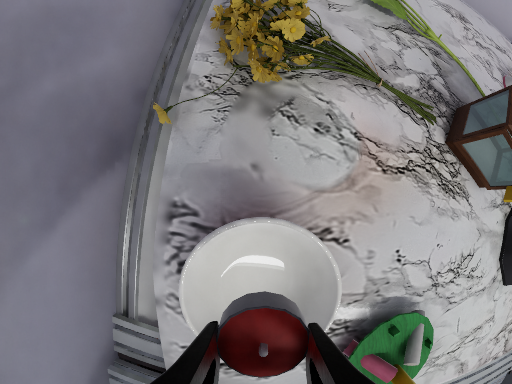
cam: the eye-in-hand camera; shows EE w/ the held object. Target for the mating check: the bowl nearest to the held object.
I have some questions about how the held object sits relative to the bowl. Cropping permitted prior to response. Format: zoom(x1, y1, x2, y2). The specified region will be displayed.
zoom(120, 74, 430, 384)
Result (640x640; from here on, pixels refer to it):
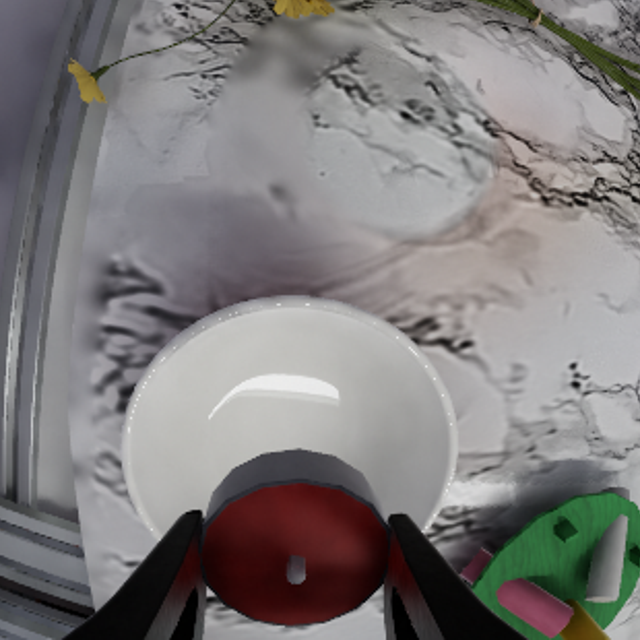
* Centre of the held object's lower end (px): [294, 525]
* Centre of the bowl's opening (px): [291, 469]
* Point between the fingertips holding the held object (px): [294, 535]
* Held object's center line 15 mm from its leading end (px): [295, 564]
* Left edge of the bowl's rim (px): [130, 475]
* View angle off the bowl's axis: 26°
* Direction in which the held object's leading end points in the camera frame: [0.00, 0.01, 1.00]
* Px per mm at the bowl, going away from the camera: 2.6
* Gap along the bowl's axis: 58.3 mm
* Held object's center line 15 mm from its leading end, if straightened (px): [297, 564]
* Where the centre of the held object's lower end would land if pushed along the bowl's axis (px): [286, 432]
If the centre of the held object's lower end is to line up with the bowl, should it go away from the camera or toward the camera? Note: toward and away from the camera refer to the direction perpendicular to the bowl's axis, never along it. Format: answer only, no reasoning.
Away
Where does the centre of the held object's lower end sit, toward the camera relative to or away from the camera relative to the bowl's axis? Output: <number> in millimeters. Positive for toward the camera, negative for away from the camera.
13.8
